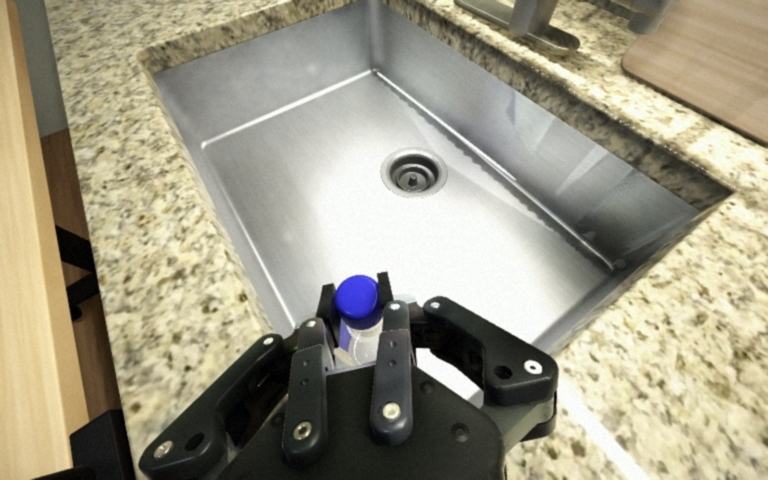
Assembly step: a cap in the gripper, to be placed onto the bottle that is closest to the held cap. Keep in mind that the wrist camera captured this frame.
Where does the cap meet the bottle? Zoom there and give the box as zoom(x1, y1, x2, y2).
zoom(320, 260, 420, 360)
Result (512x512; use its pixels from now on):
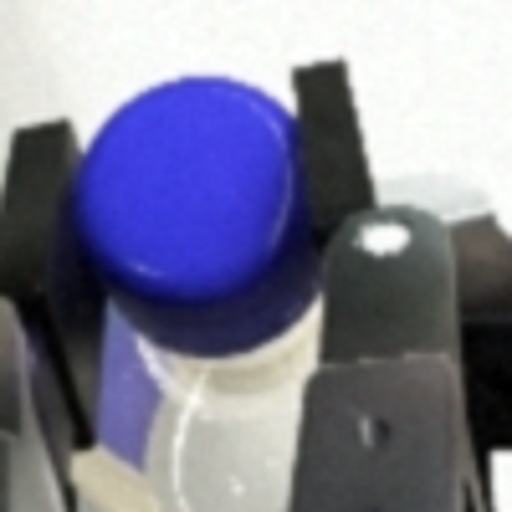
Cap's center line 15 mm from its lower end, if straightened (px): [206, 208]
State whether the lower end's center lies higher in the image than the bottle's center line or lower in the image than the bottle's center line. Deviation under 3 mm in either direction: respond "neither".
neither
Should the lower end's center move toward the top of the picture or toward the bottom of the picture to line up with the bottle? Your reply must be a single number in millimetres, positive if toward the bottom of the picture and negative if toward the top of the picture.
1.7
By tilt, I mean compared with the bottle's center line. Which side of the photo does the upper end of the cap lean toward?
The left.
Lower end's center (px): [219, 241]
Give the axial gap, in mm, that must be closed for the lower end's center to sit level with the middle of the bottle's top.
Can't tell exactly when looking along the axis: roughly 0 to 16 mm. A side view would settle it.
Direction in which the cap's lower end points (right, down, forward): [0.10, 0.58, 0.81]
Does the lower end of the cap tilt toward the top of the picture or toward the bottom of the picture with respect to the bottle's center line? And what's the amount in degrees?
Down, 7°
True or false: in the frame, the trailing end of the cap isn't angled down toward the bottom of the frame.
True
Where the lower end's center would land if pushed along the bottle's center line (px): [225, 256]
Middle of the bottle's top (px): [233, 269]
